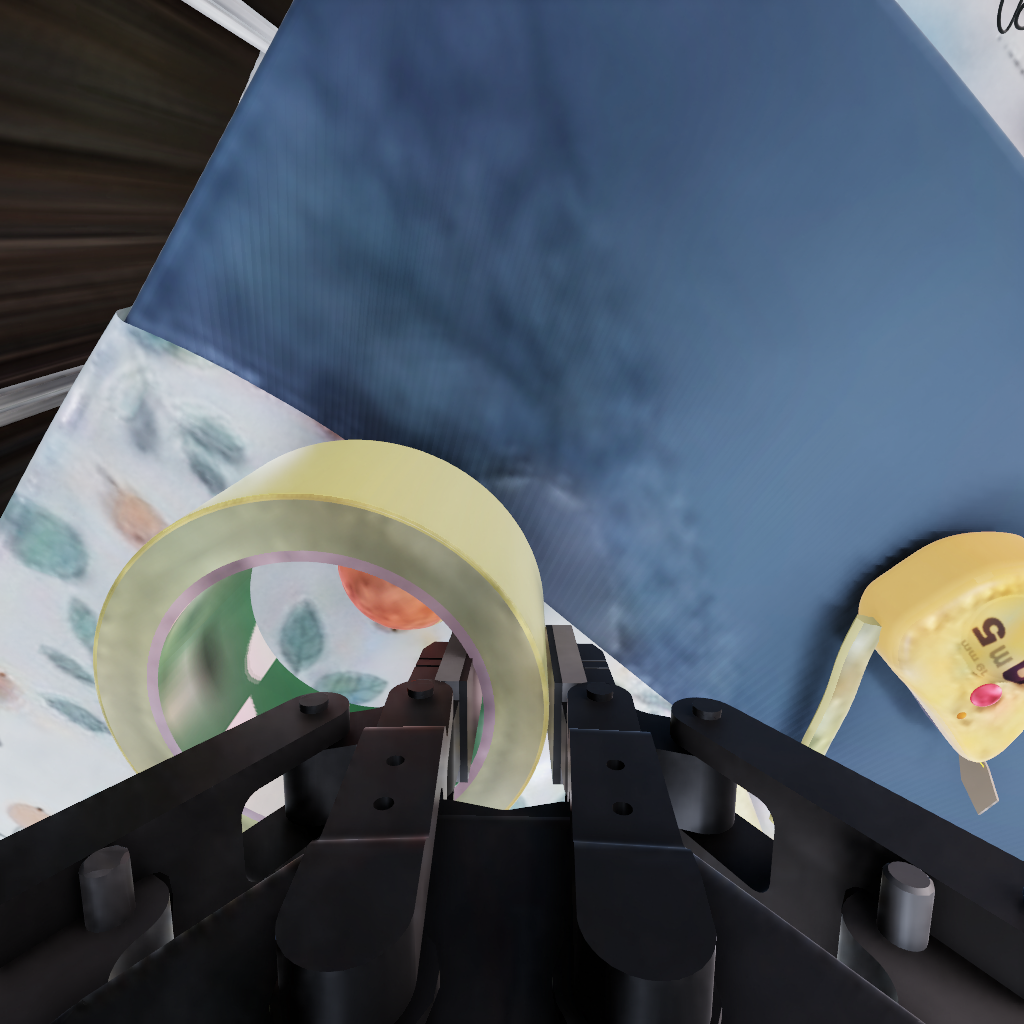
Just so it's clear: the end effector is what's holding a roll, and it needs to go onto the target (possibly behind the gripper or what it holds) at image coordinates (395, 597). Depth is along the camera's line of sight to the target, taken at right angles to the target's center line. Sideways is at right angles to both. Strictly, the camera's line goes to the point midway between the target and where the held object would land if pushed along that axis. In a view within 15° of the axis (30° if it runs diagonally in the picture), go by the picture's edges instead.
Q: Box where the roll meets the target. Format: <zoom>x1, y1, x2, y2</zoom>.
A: <zoom>140, 350, 600, 810</zoom>
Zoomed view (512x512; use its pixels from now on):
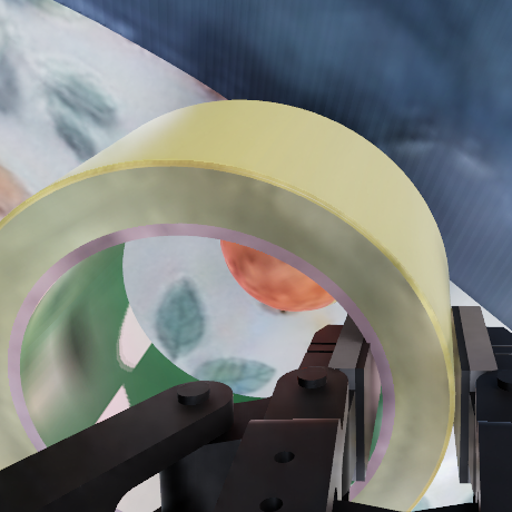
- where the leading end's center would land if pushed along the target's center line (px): (264, 272)
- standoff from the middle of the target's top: 6.5 mm
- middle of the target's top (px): (284, 274)
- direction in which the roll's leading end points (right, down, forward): [0.02, -0.34, 0.94]
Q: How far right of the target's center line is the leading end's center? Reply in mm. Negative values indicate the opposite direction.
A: -5.5
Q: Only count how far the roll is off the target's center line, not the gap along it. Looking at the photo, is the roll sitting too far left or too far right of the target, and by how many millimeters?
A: Too far left, 5.5 mm
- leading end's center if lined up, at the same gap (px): (279, 288)
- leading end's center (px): (258, 285)
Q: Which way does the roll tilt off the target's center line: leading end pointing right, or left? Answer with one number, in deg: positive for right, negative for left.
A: +2
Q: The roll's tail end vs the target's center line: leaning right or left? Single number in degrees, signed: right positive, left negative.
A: -2
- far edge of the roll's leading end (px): (204, 426)
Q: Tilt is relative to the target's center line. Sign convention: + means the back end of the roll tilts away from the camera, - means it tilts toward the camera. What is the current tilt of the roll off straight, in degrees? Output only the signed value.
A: -5
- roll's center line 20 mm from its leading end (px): (238, 326)
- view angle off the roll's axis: 33 deg
